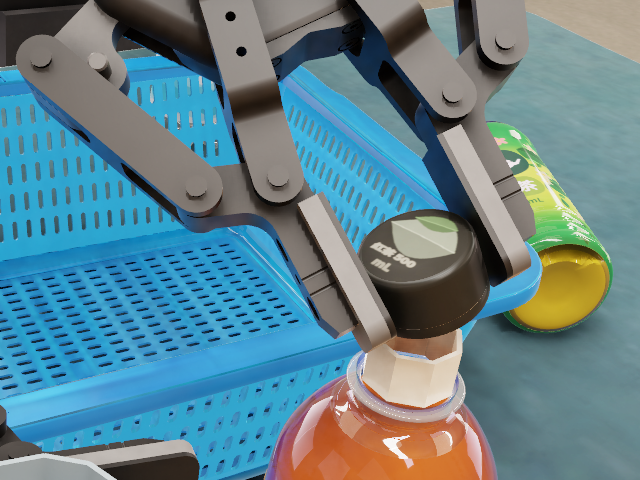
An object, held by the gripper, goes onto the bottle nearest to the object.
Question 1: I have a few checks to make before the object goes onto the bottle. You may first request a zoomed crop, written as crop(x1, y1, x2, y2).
crop(240, 180, 490, 430)
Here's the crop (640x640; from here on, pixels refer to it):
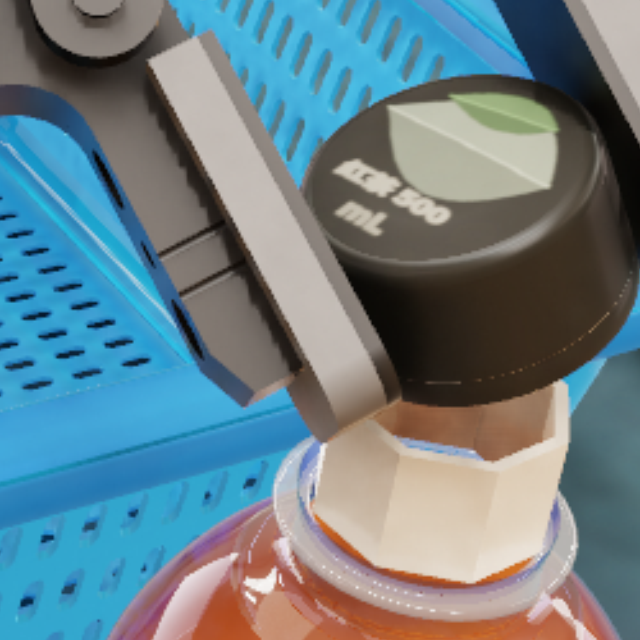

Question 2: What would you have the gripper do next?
Tilt the object's back end 22° right and 12° to the far side, pivoting on its leading end. Shift the object 2 mm to the far side. Then guide it straight on.
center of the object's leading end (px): x=484, y=298
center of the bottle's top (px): x=455, y=394
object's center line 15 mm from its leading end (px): x=451, y=182
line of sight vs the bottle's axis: 55°
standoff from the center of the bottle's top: 13 mm
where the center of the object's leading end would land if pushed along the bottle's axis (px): x=459, y=407
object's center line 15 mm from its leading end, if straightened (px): x=514, y=169
